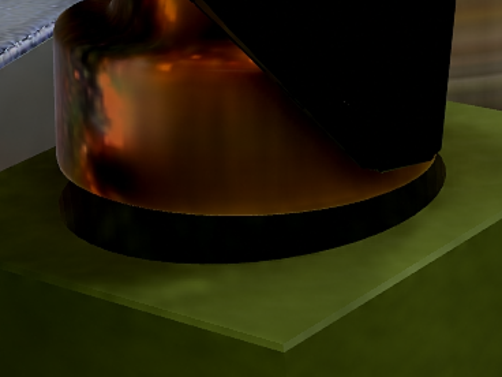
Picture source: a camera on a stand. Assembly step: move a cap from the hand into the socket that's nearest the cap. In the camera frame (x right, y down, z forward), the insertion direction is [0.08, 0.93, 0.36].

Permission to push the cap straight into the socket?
No. Tilt the cap's top 4° left and 2° toward the camera, pivoting on its leading end. Move the cap 1 mm toward the camera. Then guide it straight in.
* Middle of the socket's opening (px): (252, 183)
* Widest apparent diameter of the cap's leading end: 381 px
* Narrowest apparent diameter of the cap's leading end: 120 px
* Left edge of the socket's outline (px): (58, 203)
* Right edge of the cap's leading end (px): (436, 146)
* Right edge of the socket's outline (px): (444, 164)
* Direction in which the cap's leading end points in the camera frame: [0.01, 0.95, 0.32]
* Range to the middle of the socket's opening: 32.3 cm
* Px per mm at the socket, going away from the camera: 2.5
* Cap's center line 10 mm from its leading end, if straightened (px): (241, 90)
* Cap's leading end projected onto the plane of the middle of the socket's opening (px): (250, 180)
